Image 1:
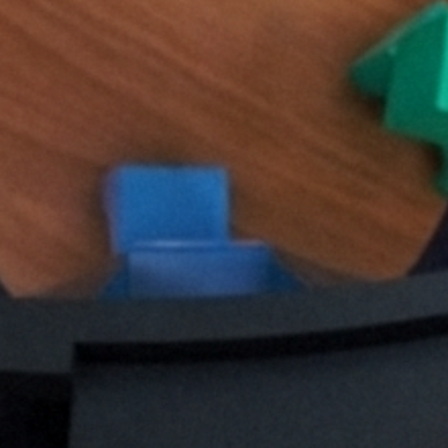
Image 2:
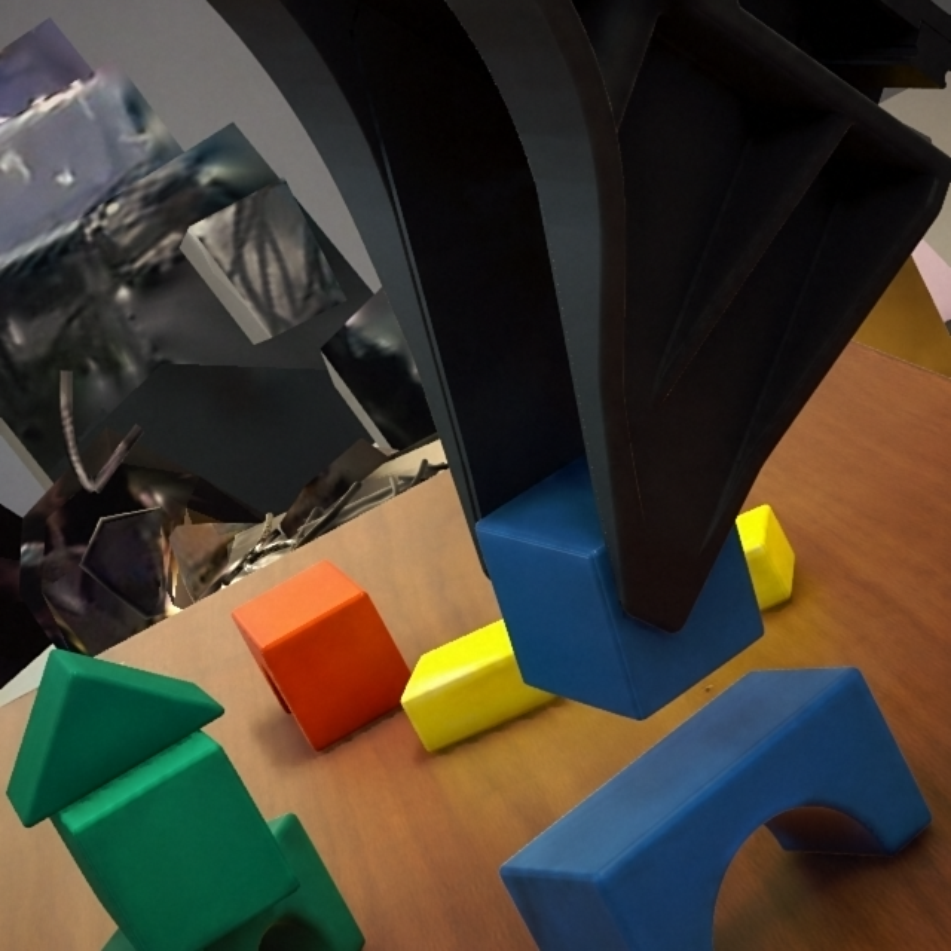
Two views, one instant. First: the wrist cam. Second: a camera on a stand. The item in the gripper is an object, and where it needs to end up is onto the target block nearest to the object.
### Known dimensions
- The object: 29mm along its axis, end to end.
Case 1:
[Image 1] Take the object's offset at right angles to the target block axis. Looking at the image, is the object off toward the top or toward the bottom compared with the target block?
It's off toward the bottom of the image.
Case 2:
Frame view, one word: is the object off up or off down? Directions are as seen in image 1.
down
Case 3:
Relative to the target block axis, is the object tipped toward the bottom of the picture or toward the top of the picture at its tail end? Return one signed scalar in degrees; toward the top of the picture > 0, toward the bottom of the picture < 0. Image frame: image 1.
-2.5
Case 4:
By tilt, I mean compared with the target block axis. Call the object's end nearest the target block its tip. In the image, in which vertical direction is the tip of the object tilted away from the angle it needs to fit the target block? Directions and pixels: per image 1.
Up
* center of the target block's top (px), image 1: [176, 281]
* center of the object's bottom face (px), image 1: [197, 300]
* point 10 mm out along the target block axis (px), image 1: [186, 283]
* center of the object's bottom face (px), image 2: [644, 660]
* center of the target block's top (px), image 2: [677, 764]
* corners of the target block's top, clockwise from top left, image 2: [491, 868], [749, 667], [861, 662], [596, 876]
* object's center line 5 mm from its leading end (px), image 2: [636, 633]
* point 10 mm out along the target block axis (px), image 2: [649, 710]
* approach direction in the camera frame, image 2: [0.45, 0.87, 0.19]
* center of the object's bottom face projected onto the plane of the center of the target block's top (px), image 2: [691, 751]
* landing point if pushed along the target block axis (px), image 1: [179, 295]
